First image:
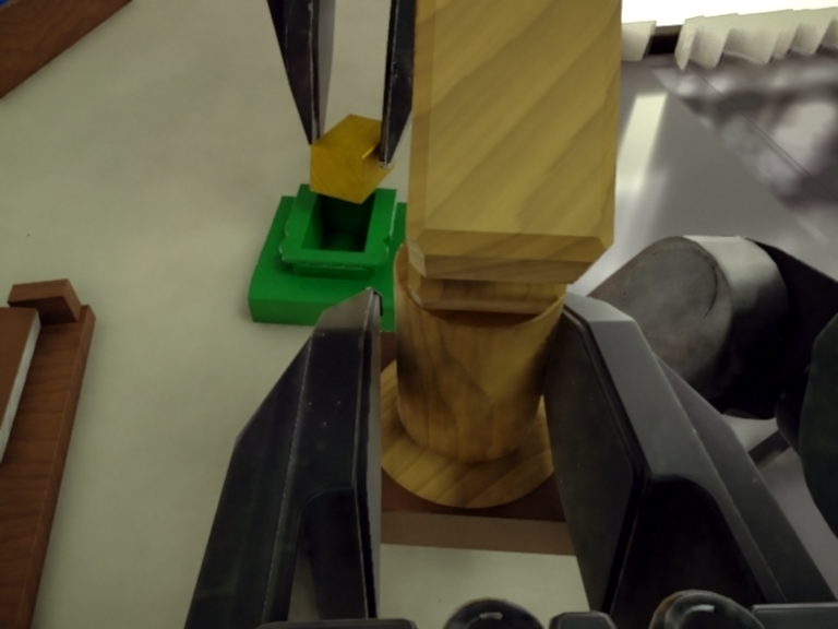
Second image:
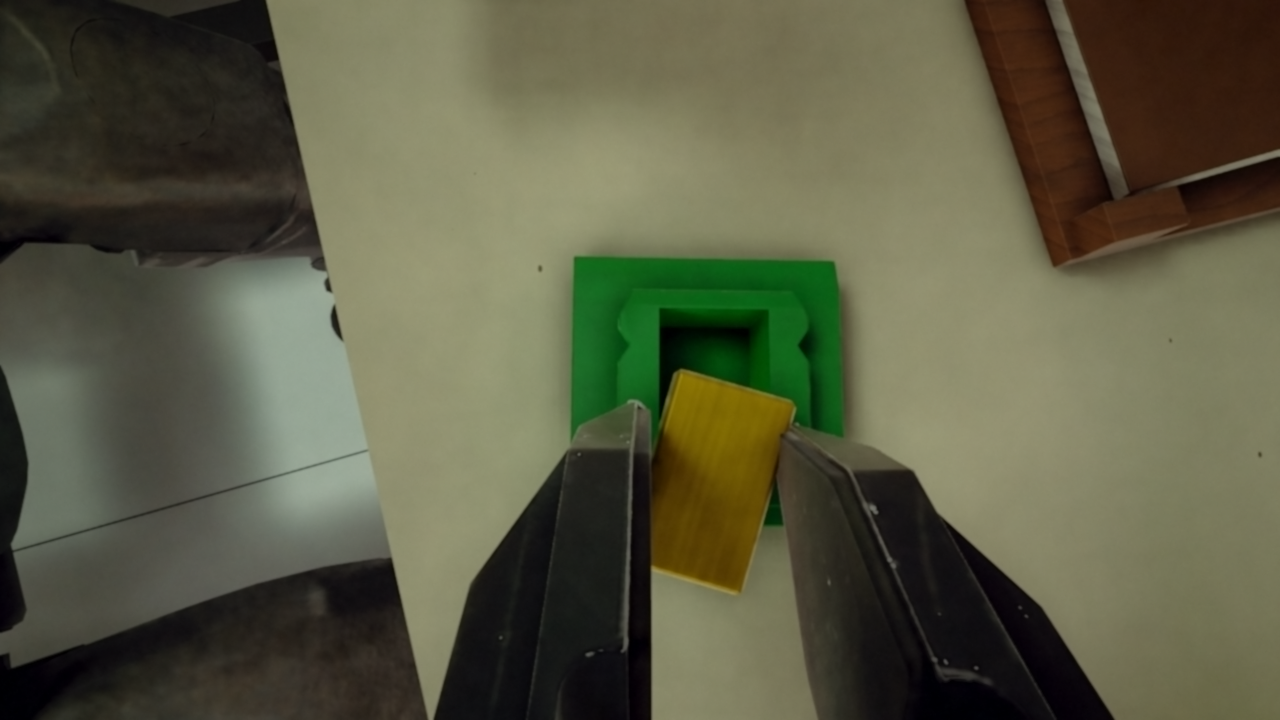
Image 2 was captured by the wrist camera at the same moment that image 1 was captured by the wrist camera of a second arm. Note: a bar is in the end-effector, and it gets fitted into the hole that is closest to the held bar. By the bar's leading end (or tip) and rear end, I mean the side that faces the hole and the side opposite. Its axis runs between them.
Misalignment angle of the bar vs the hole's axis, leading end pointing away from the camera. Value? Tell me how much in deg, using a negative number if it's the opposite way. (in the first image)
-7
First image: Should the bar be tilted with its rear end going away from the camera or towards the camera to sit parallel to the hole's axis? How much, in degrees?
7 degrees towards
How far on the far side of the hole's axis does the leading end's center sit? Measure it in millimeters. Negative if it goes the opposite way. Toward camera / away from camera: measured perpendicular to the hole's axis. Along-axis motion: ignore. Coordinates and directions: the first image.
+10.6
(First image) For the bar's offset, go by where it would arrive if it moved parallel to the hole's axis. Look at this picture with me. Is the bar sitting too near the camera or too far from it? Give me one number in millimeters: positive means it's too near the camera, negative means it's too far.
-10.6 mm
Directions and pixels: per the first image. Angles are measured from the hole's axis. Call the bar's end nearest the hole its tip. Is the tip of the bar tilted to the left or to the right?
The tip is tilted to the left.
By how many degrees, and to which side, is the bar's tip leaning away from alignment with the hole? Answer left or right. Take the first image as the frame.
5 degrees, left
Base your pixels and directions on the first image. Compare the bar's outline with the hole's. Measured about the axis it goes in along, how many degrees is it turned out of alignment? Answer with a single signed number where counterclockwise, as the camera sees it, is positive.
-16 degrees
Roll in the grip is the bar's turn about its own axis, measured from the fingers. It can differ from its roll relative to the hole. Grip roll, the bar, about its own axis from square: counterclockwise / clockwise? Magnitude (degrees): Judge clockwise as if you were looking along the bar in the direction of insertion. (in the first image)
16 degrees clockwise
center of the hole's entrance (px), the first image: (340, 219)
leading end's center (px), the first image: (353, 179)
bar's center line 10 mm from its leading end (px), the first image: (355, 147)
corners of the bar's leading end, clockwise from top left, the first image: (308, 191), (347, 156), (395, 168), (361, 205)
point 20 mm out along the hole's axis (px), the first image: (334, 159)
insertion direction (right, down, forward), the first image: [-0.02, 0.70, 0.72]
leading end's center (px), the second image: (703, 468)
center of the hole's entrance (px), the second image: (714, 395)
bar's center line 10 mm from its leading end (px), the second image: (707, 478)
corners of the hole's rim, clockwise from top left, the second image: (658, 307), (769, 308), (772, 485), (658, 485)
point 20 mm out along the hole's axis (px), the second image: (737, 380)
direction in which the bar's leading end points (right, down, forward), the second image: [0.02, 0.01, 1.00]
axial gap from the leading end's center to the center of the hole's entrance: 6.1 mm
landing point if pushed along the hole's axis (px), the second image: (698, 469)
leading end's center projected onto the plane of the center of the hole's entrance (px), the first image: (355, 197)
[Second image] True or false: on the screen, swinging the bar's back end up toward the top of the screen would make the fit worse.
False
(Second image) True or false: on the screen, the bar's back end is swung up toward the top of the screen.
False
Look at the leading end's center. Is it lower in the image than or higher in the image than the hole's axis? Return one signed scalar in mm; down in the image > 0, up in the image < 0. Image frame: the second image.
+11.4
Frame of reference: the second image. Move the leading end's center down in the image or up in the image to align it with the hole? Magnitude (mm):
11.4 mm up
